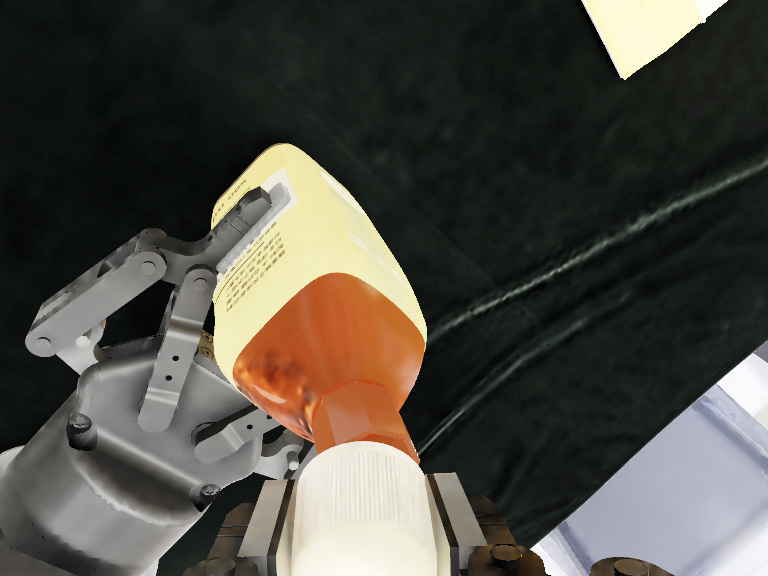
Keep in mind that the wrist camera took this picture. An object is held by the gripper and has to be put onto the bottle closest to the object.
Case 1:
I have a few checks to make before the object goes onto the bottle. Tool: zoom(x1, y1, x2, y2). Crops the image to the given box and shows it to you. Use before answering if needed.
zoom(230, 366, 440, 576)
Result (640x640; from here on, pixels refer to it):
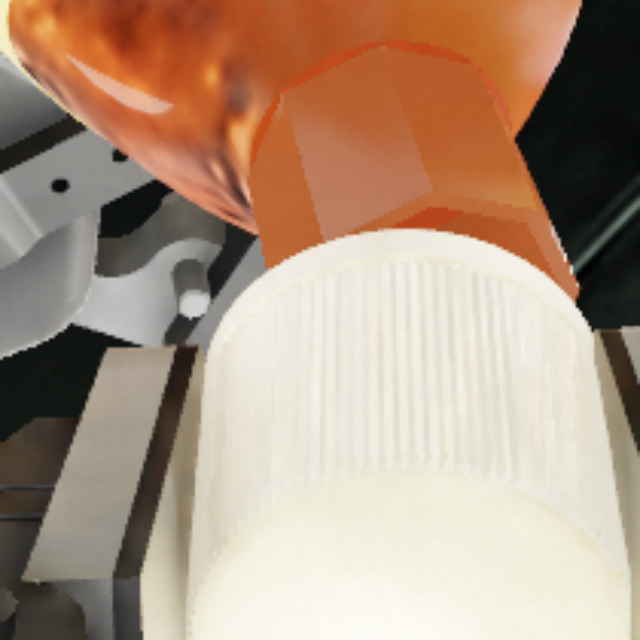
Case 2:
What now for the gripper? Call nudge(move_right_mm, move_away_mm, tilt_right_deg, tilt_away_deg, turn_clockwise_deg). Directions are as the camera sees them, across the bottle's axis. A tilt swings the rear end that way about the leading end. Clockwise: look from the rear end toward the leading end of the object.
nudge(4.0, 2.0, 10, 5, 0)
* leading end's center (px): (405, 387)
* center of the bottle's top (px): (435, 314)
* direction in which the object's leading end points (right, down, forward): [-0.05, -0.39, 0.92]
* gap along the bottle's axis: 8.5 mm
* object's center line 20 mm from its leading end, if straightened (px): (469, 589)
